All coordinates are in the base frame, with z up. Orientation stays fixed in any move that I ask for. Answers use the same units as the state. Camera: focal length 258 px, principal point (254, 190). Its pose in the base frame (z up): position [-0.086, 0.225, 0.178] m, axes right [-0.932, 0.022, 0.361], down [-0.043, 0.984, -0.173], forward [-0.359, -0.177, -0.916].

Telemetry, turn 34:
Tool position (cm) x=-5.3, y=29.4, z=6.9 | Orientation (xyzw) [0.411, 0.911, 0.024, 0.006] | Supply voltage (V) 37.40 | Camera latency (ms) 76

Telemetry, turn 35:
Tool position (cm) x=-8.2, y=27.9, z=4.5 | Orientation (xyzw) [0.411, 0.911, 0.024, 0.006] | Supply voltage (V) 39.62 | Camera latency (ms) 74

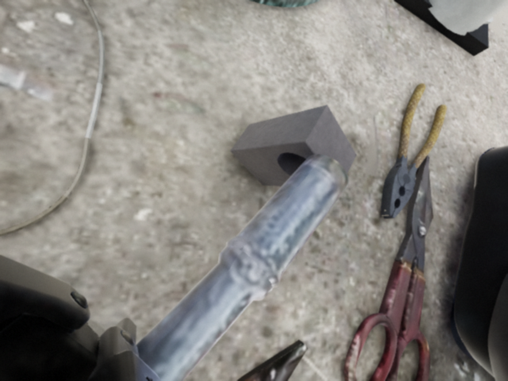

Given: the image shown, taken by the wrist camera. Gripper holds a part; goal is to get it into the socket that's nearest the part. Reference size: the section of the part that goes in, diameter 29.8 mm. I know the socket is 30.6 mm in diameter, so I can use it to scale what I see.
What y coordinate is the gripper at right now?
27.9 cm
